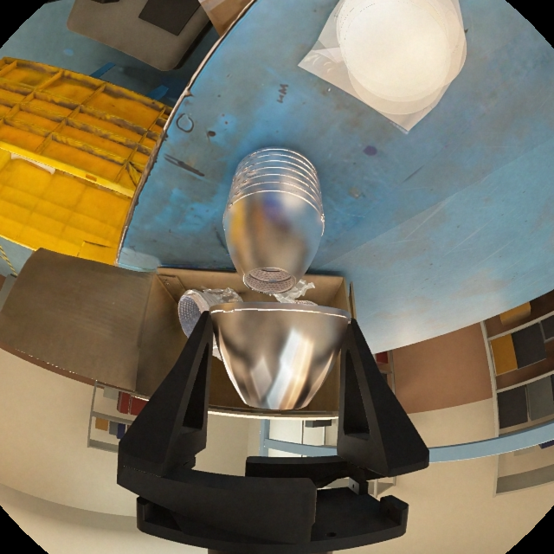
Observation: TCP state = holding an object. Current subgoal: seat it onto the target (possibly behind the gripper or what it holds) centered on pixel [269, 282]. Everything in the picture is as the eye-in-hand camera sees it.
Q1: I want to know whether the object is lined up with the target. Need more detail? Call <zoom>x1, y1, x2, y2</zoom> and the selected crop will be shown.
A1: <zoom>150, 180, 420, 450</zoom>
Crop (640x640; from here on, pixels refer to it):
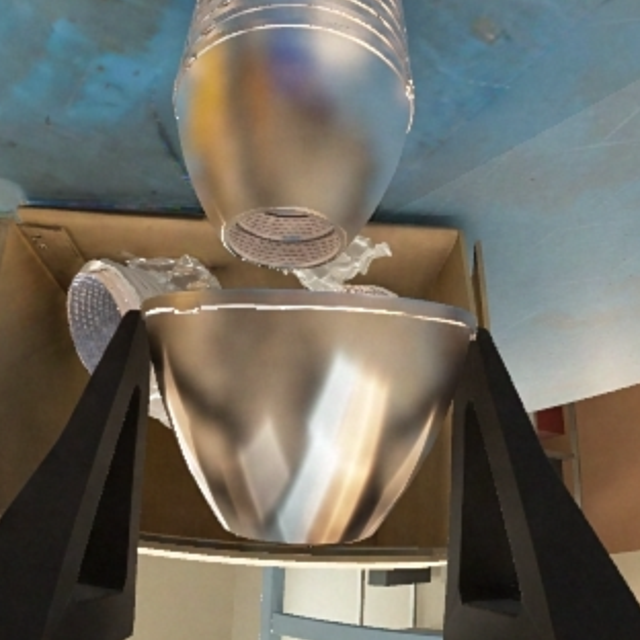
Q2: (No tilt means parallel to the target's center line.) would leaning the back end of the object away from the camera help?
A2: no
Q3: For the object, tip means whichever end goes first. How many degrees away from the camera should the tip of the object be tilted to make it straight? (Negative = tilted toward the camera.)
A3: 14°
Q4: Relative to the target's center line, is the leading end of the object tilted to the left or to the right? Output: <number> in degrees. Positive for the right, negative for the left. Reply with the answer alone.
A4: 0
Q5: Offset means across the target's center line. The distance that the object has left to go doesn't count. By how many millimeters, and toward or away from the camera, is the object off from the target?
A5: 12.2 mm toward the camera.
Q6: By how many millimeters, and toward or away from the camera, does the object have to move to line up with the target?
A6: 12.2 mm away from the camera.
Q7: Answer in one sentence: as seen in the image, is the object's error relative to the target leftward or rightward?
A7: Its error is rightward.
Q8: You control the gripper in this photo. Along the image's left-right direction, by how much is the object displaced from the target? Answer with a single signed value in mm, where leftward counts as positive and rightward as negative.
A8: -6.6 mm
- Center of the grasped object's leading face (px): (308, 320)
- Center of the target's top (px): (284, 242)
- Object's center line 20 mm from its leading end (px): (304, 413)
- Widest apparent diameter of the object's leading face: 337 px
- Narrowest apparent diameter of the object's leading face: 47 px
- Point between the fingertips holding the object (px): (307, 329)
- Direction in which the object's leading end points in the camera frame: [0.05, -0.96, 0.28]
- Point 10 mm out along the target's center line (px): (281, 277)
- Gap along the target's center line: 25.7 mm
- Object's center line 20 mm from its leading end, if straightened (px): (304, 410)
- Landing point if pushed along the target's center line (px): (312, 218)
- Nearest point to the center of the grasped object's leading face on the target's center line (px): (277, 337)
